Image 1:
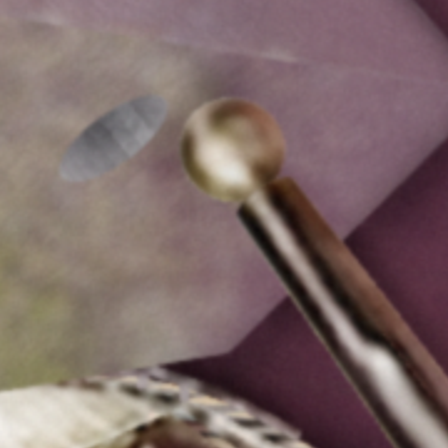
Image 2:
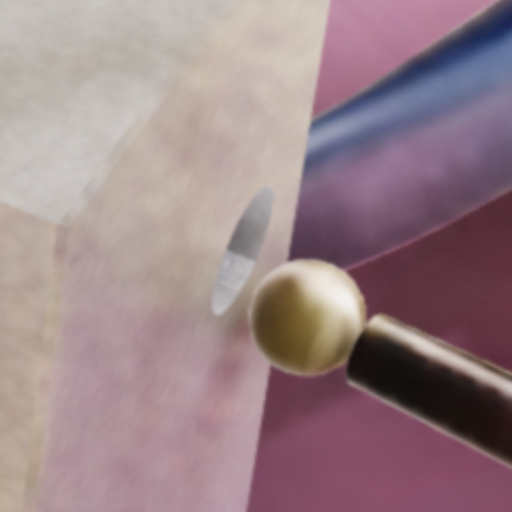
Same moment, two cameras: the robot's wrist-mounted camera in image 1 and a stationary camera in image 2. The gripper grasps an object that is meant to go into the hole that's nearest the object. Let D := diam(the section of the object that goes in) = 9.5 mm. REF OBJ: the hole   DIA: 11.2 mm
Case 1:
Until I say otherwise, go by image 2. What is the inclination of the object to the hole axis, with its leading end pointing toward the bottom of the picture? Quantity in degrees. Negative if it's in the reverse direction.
-3
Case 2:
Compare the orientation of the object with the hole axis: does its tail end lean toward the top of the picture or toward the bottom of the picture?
down
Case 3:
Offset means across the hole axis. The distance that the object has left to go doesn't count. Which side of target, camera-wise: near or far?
Far.
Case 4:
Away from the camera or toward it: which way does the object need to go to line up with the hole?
toward
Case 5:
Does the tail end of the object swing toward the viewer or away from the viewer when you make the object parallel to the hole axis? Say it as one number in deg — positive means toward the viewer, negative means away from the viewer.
-1
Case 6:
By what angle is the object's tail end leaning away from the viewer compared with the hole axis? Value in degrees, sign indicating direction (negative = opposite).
-1
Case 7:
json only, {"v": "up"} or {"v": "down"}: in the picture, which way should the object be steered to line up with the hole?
{"v": "up"}
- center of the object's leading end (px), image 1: [202, 109]
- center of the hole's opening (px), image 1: [114, 139]
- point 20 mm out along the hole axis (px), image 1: [253, 310]
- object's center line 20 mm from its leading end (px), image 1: [330, 279]
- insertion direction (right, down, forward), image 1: [-0.64, -0.75, 0.14]
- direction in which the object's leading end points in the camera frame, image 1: [-0.61, -0.79, 0.10]
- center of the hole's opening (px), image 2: [243, 249]
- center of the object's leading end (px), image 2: [256, 293]
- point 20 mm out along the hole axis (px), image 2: [470, 342]
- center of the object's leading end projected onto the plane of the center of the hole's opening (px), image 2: [255, 292]
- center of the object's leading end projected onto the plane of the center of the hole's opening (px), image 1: [201, 108]
